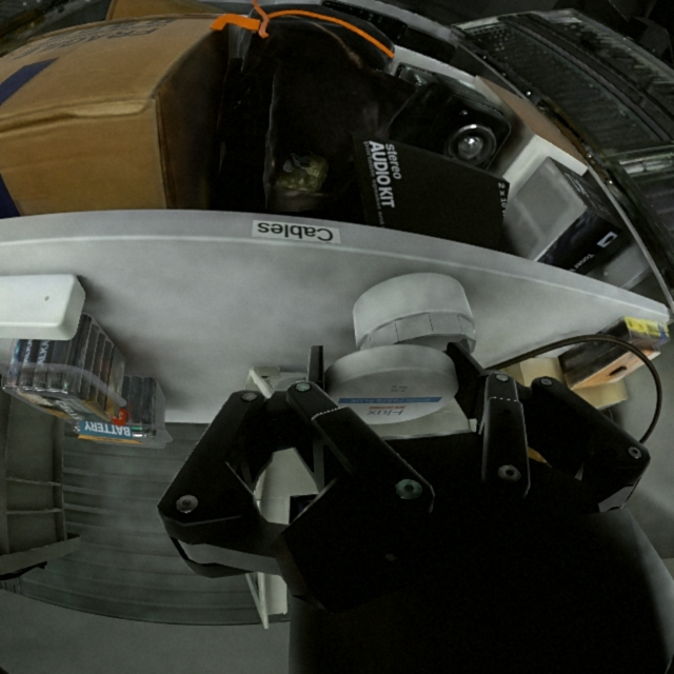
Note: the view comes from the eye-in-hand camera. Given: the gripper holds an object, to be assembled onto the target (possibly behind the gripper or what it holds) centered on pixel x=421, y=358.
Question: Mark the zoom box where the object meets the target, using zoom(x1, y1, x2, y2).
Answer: zoom(220, 160, 540, 480)
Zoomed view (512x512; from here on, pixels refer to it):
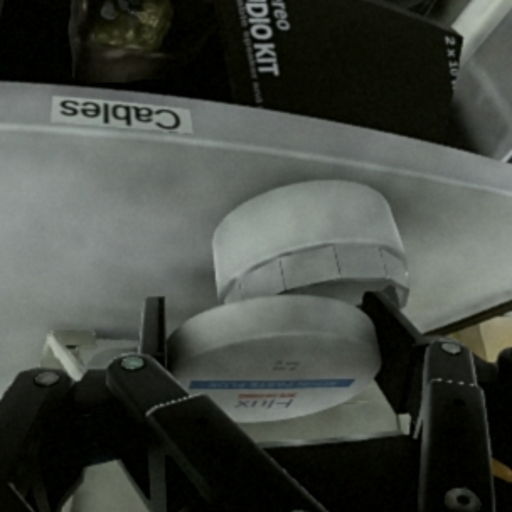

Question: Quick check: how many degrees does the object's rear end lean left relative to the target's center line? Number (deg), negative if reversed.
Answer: +1

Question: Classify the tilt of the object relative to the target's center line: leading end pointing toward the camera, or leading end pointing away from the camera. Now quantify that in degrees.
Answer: Away, 9°

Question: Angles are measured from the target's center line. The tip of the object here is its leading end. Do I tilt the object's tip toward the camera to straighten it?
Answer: Yes.
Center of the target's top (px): (321, 317)
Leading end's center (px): (268, 348)
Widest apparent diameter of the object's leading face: 213 px
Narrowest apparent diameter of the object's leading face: 94 px
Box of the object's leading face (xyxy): [161, 291, 373, 389]
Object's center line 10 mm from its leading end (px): (272, 379)
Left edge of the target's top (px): (230, 334)
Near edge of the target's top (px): (319, 281)
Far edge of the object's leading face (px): (279, 386)
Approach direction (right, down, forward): [-0.10, -0.90, 0.42]
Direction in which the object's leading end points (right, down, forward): [-0.04, -0.83, 0.55]
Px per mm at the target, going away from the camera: 1.1
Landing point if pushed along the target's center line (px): (264, 324)
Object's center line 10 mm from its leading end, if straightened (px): (273, 381)
